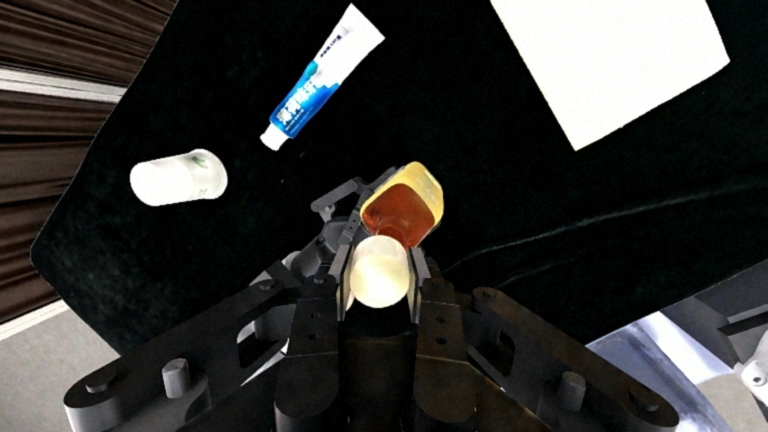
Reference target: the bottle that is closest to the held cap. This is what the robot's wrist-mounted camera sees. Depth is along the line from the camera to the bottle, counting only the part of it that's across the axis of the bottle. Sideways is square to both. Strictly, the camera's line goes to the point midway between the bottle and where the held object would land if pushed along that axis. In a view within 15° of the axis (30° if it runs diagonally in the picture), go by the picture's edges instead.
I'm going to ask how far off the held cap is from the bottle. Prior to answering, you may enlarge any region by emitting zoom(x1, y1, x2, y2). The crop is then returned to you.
zoom(330, 190, 450, 310)
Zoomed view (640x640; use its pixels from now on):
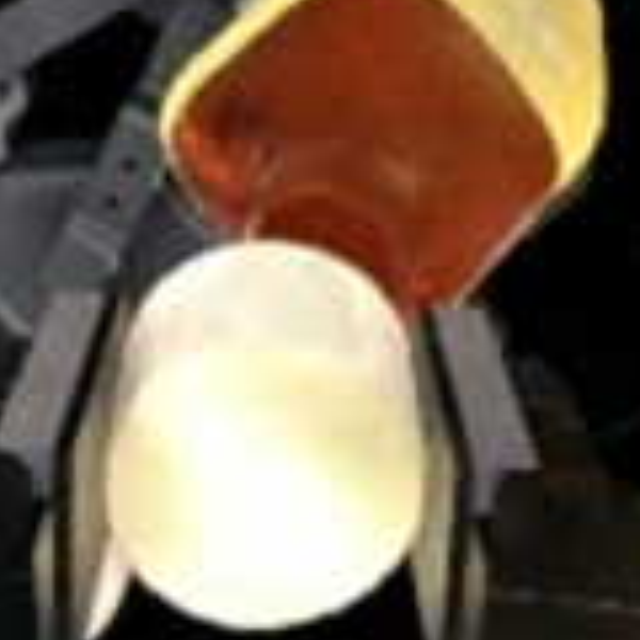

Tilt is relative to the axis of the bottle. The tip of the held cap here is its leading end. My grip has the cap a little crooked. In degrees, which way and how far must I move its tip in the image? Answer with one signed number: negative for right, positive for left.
-9°

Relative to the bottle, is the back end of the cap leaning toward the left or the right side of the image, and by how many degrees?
Toward the right side, 9 degrees

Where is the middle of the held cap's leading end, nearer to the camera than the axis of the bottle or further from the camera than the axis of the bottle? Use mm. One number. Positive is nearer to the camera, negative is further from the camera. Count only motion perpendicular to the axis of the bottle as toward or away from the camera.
0.3

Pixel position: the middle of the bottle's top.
(316, 274)

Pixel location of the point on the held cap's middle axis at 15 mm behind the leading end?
(267, 440)

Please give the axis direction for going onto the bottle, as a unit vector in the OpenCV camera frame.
[0.18, -0.27, 0.95]

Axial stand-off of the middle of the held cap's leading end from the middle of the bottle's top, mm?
31.1 mm

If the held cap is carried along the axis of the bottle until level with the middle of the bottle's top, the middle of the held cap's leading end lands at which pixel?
(316, 272)

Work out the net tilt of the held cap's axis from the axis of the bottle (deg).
10°
